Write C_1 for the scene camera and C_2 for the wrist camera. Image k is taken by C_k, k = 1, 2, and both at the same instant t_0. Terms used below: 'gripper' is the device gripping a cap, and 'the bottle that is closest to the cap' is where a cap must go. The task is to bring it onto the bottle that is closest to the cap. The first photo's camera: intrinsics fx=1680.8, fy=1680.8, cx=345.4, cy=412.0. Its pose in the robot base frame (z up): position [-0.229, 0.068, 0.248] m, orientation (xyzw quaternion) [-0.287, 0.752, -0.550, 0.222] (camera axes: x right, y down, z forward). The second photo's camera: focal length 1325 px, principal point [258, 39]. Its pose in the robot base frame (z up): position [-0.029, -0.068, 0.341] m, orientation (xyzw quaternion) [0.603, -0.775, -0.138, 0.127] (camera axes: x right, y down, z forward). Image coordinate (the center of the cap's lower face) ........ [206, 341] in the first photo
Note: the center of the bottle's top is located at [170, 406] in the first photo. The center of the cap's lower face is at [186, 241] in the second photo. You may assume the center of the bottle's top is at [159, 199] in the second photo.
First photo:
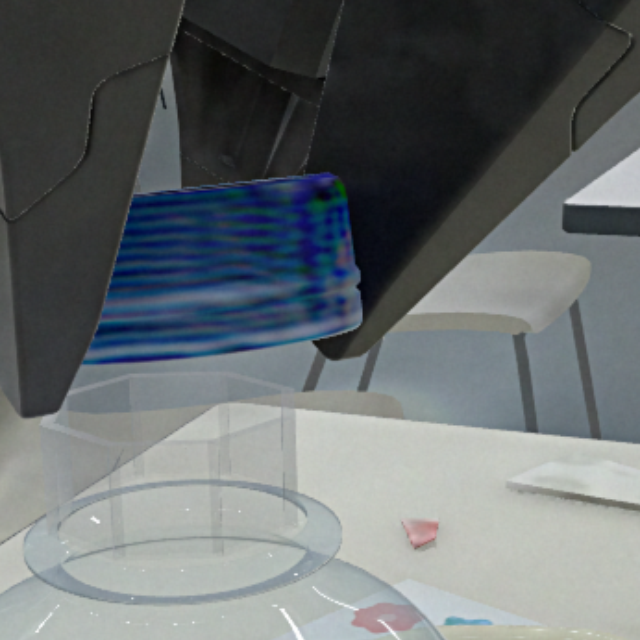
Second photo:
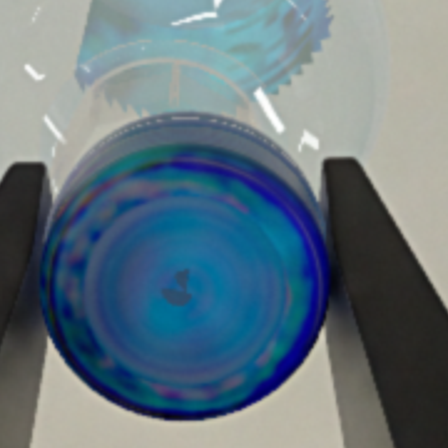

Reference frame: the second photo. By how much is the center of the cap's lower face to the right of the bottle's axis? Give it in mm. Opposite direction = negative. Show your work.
Leading end at [186, 241], bottle at [159, 199]
Gap along the axis ≈ 6.8 mm
Pushed straight on, it lands at [188, 213]
Its miss has a component of 29.4 px right
Scale that way ≈ 8.14 px/mm
Offset = 29.4 / 8.14 = 3.6 mm
So: 3.6

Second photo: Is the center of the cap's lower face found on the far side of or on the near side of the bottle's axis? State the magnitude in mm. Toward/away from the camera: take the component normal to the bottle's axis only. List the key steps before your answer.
The second photo: leading end at [186, 241], bottle at [159, 199]
The first photo: leading end at [206, 341], bottle at [170, 406]
Let g be the gap along the axis, d the offset away from the second photo's camera, and s the offset to the right in the second photo
s ≈ 3.6 mm
In the second photo it looks 4.7 mm out along the axis: 0.48 g + 0.88 d - 0.02 s = 4.7
In the first photo it looks 6.5 mm out along the axis: 0.96 g - 0.27 d + 0.11 s = 6.5
Solving: g = 6.8 mm, d = 1.7 mm
So: far side, 1.7 mm

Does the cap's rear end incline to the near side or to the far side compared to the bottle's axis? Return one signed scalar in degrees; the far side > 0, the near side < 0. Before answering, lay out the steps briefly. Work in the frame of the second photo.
Leading end at [186, 241]
10 mm back along its center line: [185, 272]
If it were straight, that would be at [185, 287]
The difference has a component of 13.9 px to the near side
At about 7.76 px/mm, that's 13.9 / 7.76 = 1.8 mm
Its rear end leans asin(1.8 / 10) = 10° that way, so its leading end points to the far side
So: -10
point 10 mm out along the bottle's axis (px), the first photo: [165, 312]
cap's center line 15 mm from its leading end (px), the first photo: [188, 194]
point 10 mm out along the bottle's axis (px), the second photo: [156, 240]
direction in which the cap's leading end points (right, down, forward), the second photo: [-0.04, -0.20, 0.98]
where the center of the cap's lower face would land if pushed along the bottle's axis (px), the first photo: [209, 404]
